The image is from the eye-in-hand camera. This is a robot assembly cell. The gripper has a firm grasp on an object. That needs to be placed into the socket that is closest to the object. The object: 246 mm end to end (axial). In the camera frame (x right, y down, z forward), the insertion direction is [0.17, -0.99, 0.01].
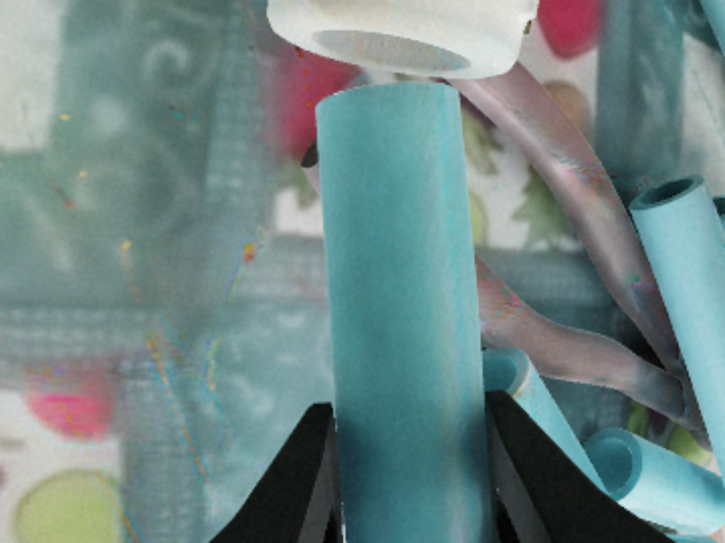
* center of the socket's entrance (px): (390, 52)
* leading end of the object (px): (386, 95)
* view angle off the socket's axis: 79 degrees
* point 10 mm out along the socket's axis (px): (378, 122)
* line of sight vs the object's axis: 75 degrees
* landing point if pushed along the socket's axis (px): (392, 60)
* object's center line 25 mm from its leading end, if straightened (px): (357, 264)
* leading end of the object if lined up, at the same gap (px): (384, 88)

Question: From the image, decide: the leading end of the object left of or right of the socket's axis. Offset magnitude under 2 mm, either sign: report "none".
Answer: none

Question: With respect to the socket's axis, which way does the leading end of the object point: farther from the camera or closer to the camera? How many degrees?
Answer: 7 degrees farther

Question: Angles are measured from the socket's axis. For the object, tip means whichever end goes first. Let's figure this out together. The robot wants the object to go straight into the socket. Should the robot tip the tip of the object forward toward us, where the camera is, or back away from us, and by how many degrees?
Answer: Forward toward us, 7 degrees.

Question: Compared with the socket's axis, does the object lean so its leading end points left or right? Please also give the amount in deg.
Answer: 14 degrees left

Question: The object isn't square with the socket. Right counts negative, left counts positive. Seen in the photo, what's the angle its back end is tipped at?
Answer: -14°

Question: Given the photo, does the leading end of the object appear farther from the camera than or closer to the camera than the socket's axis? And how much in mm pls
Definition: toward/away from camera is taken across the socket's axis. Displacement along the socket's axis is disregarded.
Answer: 6 mm farther
